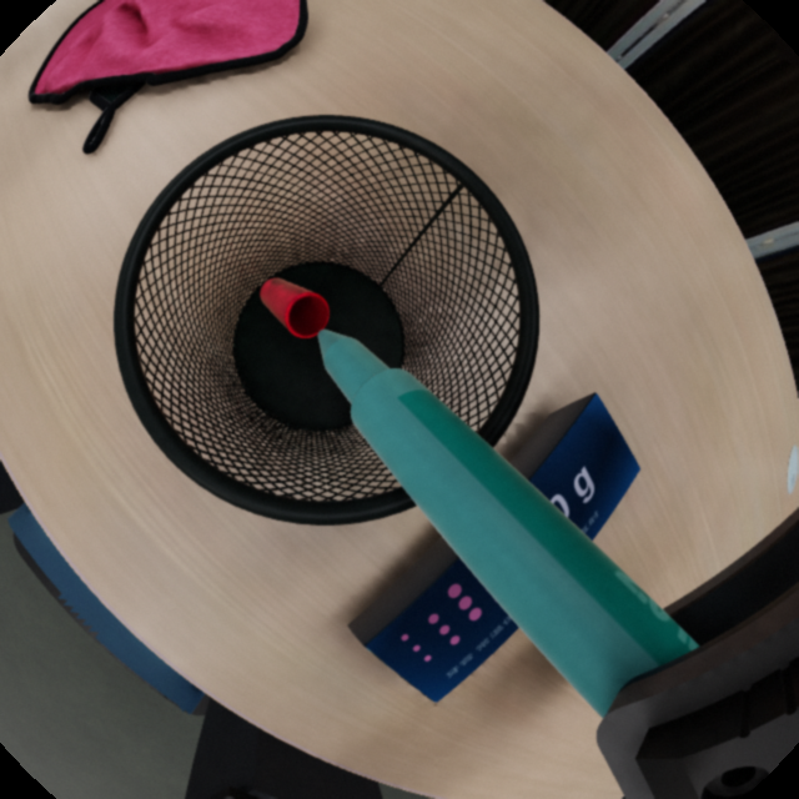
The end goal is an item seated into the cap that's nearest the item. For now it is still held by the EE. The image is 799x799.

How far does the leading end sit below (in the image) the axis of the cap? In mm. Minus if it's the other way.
-1.8
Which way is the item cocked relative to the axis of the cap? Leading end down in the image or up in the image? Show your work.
Leading end at [322, 333]
50 mm back along its center line: [424, 444]
If it were straight, that would be at [434, 417]
The difference has a component of 24.7 px down in the image
At about 4.45 px/mm, that's 24.7 / 4.45 = 5.6 mm
Its rear end leans asin(5.6 / 50) = 6° that way, so its leading end points up in the image
Final answer: Up
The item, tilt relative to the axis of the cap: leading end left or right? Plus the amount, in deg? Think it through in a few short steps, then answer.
Leading end at [322, 333]
50 mm back along its center line: [424, 444]
If it were straight, that would be at [434, 417]
The difference has a component of 8.3 px left
At about 4.74 px/mm, that's 8.3 / 4.74 = 1.8 mm
Its rear end leans asin(1.8 / 50) = 2° that way, so its leading end points right
Final answer: 2° right
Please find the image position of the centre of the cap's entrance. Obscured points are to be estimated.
[308, 316]
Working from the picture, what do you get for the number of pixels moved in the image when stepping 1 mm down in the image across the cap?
2.8
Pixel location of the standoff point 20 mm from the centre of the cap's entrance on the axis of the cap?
[331, 332]
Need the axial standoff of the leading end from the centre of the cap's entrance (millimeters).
23.7
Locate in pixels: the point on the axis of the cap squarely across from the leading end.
[337, 336]
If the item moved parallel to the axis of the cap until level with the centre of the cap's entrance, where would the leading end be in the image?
[295, 314]
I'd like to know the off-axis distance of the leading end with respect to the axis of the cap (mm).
4.8
